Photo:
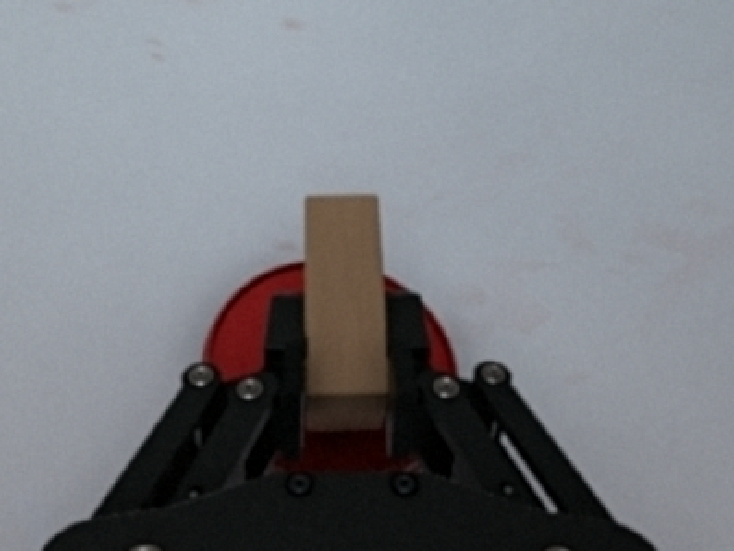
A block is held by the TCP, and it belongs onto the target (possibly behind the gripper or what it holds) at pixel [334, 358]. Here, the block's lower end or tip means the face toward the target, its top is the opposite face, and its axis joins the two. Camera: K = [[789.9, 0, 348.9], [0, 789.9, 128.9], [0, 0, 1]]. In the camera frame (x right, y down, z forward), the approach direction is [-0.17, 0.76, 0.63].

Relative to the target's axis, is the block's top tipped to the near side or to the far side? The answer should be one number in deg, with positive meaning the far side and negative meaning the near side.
-18
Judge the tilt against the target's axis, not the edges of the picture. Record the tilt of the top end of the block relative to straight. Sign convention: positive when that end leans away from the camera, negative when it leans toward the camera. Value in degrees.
-18°
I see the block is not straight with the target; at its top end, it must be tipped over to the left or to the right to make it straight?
It must be tipped to the right.
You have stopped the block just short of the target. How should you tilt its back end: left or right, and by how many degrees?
Right, 4°
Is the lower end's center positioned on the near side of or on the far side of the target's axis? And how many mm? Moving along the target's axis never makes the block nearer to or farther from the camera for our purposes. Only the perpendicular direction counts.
far side, 0.7 mm
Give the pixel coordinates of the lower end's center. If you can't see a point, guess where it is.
[341, 333]
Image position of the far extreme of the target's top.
[359, 264]
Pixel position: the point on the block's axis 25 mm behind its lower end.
[344, 294]
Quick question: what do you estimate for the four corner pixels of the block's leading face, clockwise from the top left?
[305, 249], [371, 248], [381, 429], [306, 431]
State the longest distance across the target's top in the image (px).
258 px
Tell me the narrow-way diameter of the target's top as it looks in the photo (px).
219 px
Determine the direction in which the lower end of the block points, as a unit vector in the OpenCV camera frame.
[-0.03, 0.55, 0.83]
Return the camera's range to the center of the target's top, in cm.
20.5 cm
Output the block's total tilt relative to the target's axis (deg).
18 deg
